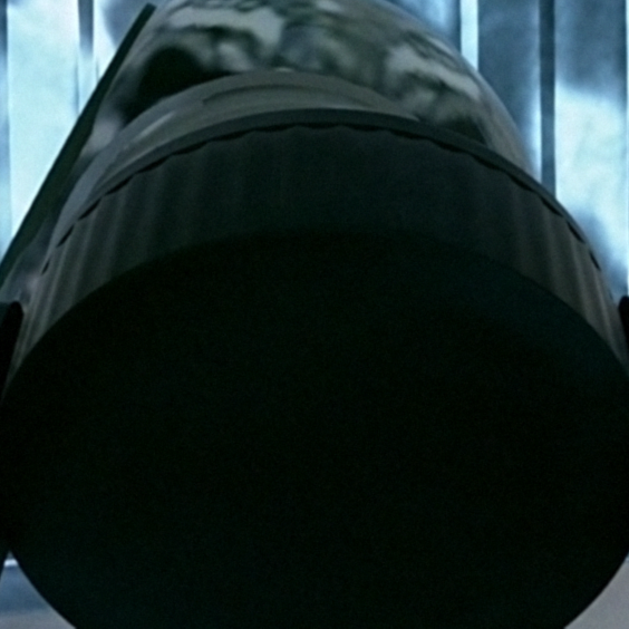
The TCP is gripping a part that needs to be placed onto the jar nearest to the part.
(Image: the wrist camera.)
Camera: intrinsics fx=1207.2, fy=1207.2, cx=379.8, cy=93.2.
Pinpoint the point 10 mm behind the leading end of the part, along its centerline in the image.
[323, 425]
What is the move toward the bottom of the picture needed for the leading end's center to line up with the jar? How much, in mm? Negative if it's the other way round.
0.2
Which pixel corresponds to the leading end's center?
[324, 359]
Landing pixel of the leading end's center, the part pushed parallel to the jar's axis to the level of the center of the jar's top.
[308, 322]
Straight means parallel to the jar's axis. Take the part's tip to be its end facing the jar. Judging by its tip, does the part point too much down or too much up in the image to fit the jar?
up
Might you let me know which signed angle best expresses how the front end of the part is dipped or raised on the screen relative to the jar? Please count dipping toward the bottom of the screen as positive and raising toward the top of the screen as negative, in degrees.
-27°
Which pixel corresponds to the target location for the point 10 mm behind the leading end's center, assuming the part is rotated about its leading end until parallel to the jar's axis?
[335, 384]
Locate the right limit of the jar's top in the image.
[504, 316]
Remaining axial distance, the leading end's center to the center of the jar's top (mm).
Can't tell exactly when looking along the axis: about 12 to 28 mm. A side view would settle it.
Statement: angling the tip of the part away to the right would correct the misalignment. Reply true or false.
false
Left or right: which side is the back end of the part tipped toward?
Left
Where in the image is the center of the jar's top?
[287, 324]
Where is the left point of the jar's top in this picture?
[56, 332]
